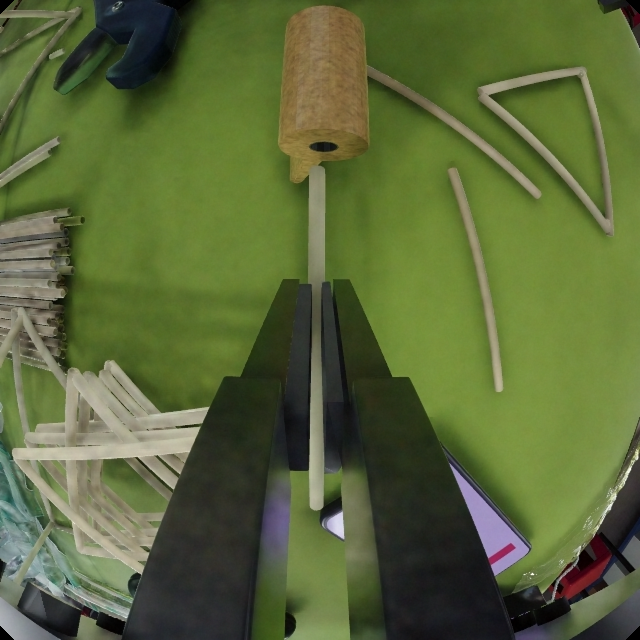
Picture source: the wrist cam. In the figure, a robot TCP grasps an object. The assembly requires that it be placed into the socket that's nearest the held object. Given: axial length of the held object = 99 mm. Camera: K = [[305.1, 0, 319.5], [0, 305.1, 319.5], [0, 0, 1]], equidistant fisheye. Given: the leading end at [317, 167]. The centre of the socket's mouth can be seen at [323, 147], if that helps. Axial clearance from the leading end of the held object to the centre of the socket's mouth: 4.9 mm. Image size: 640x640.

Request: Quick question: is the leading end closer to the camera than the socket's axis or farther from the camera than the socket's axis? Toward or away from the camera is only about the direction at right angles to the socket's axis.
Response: Farther
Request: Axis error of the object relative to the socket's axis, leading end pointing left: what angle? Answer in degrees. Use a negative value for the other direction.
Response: 1
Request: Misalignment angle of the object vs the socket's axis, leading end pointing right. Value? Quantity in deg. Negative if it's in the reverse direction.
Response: -1
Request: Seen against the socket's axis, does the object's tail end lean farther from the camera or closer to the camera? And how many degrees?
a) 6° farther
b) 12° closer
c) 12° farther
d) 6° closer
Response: d
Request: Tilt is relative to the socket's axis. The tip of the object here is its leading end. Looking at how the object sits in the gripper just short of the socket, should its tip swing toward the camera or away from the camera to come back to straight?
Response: Its tip should swing 6° toward the camera.
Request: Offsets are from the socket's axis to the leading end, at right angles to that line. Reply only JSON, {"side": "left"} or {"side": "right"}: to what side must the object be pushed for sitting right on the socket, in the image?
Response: {"side": "right"}
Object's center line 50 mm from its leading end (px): [316, 355]
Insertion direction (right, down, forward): [0.01, -0.98, -0.18]
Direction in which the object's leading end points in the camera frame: [0.00, -1.00, -0.09]
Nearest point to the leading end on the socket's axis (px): [323, 163]
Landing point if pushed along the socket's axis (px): [317, 151]
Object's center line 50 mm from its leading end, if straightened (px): [314, 351]
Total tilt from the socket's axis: 6°
